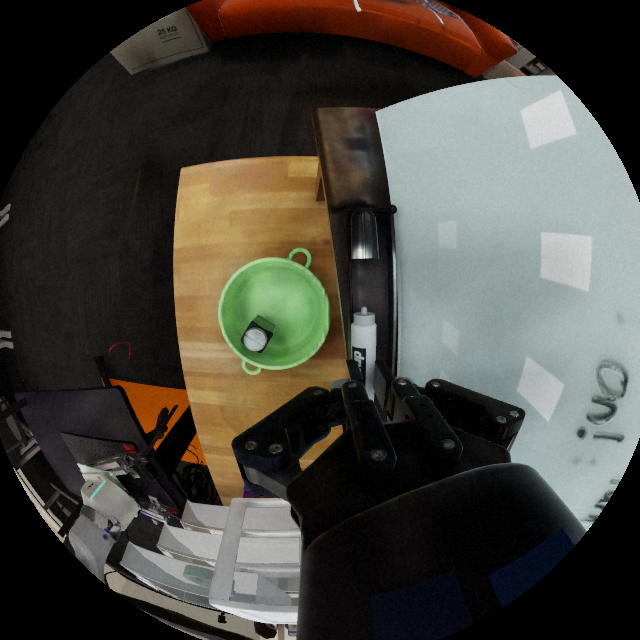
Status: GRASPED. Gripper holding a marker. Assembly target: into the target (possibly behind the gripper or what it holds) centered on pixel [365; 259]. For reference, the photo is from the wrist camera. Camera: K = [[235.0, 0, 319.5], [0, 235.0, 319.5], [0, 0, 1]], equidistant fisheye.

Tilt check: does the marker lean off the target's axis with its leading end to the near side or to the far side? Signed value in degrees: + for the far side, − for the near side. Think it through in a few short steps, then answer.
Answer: Leading end at (364, 306)
50 mm back along its center line: (363, 374)
If it were straight, that would be at (363, 374)
The difference has a component of 0.2 px to the far side
At about 0.58 px/mm, that's 0.2 / 0.58 = 0.3 mm
Its back end leans asin(0.3 / 50) = 0° that way
=> 0
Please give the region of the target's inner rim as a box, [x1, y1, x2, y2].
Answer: [353, 258, 376, 259]
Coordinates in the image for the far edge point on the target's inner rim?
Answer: (365, 259)
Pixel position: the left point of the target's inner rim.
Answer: (353, 259)
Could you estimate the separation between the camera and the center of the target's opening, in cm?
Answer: 15.9 cm
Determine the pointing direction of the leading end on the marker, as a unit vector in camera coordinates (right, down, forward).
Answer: [-0.05, -0.98, -0.21]
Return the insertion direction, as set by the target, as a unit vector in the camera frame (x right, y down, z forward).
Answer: [-0.04, -0.98, -0.20]
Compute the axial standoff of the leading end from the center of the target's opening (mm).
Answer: 32.0 mm
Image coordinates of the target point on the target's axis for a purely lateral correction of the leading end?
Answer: (366, 306)
